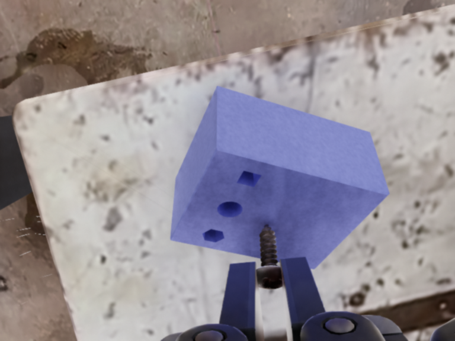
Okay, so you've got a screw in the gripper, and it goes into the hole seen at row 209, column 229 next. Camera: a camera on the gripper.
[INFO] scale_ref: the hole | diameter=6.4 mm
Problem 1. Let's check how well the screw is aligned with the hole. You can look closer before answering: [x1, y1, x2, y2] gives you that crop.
[200, 170, 340, 310]
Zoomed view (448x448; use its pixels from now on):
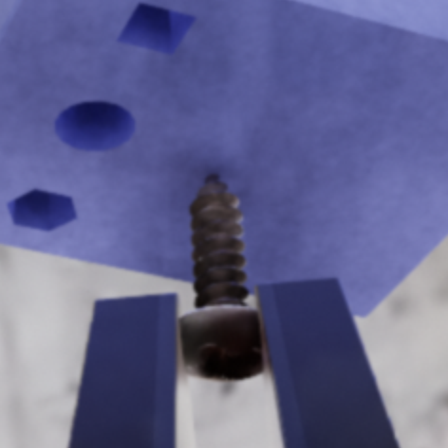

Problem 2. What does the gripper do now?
Tilt the screw's rear end 3 degrees towards the camera, pivoting on its leading end. Move the screw 9.3 mm left and 7.3 mm towards the camera. Then guide it straight in.
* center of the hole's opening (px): (95, 126)
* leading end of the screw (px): (212, 177)
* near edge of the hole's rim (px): (92, 100)
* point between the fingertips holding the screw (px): (230, 407)
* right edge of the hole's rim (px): (136, 124)

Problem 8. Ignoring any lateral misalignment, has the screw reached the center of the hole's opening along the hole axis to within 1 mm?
yes
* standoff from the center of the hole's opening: 0.2 mm
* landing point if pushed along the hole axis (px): (212, 175)
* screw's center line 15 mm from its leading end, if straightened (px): (225, 338)
